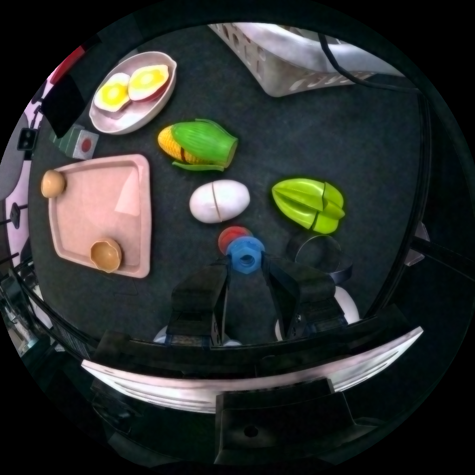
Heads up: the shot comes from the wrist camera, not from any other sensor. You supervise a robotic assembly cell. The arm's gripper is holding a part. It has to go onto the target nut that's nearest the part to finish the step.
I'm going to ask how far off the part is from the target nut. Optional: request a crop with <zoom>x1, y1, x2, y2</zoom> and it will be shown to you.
<zoom>190, 190, 290, 290</zoom>
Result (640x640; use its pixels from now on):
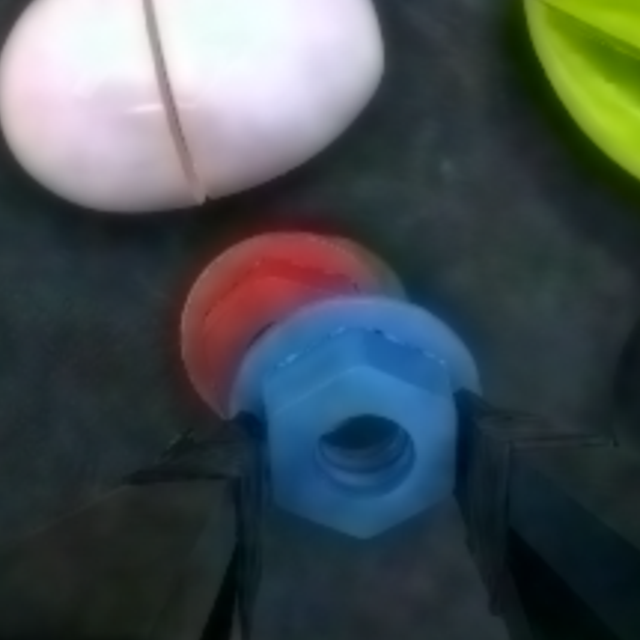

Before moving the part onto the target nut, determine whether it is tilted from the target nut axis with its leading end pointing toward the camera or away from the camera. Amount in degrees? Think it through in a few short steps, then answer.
Leading end at (355, 404)
10 mm back along its center line: (361, 444)
If it were straight, that would be at (360, 431)
The difference has a component of 13.8 px away from the camera
At about 7.16 px/mm, that's 13.8 / 7.16 = 1.9 mm
Its tail end leans asin(1.9 / 10) = 11° that way, so its leading end points toward the camera
Final answer: Toward, 11 deg

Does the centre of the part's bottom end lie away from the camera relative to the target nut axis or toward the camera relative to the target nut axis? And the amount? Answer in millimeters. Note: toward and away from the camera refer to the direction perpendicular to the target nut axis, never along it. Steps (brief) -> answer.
Leading end at (355, 404), target nut at (290, 362)
Gap along the axis ≈ 13.1 mm
Pushed straight on, it lands at (350, 373)
Its miss has a component of 16.3 px away from the camera
Scale that way ≈ 6.41 px/mm
Offset = 16.3 / 6.41 = 2.5 mm
Final answer: Away, 2.5 mm
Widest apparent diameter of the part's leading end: 250 px
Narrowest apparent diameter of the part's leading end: 212 px
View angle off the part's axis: 32 deg
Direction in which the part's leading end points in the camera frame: [-0.04, -0.44, 0.89]
